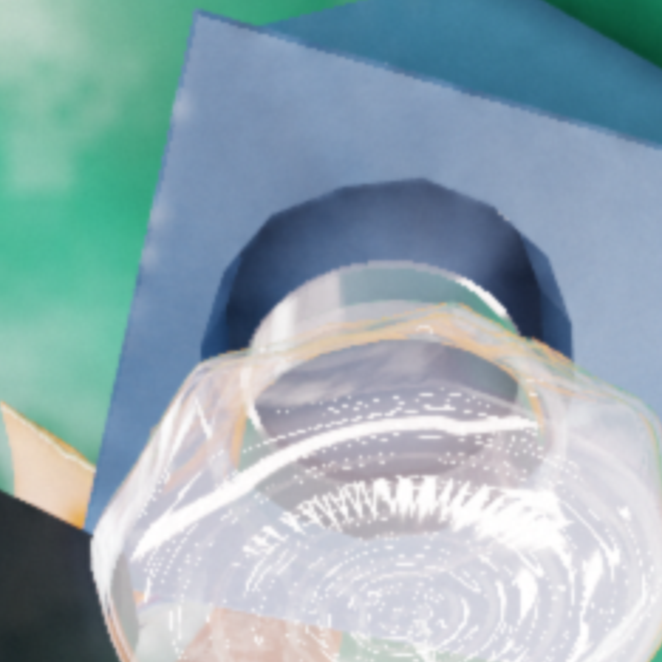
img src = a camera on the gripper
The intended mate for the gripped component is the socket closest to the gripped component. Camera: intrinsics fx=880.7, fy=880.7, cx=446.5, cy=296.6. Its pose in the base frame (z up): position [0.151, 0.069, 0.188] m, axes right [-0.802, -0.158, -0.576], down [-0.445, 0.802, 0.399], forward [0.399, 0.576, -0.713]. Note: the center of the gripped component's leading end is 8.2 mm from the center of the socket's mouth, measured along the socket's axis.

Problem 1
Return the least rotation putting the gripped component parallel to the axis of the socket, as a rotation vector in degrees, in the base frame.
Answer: [13, 3, 12]
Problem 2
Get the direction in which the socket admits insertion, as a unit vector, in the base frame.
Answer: [0.56, 0.40, -0.73]
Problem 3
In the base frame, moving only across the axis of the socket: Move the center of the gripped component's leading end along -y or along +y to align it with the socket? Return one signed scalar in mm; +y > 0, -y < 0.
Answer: -0.1
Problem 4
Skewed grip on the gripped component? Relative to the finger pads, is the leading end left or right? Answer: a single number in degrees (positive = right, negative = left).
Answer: -1
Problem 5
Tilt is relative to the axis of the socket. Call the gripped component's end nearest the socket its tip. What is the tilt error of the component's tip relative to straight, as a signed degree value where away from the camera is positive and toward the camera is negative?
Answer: -18°
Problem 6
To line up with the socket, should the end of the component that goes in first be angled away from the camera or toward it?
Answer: away
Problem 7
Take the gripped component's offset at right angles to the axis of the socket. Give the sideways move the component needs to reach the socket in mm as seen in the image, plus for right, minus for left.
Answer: +0.9 mm
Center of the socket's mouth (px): x=391, y=367
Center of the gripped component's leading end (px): x=387, y=385
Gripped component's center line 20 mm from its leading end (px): x=393, y=479
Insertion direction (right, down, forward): [-0.09, -0.22, 0.97]
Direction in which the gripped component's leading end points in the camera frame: [-0.10, -0.51, 0.85]
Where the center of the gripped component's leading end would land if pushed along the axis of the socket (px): x=385, y=368
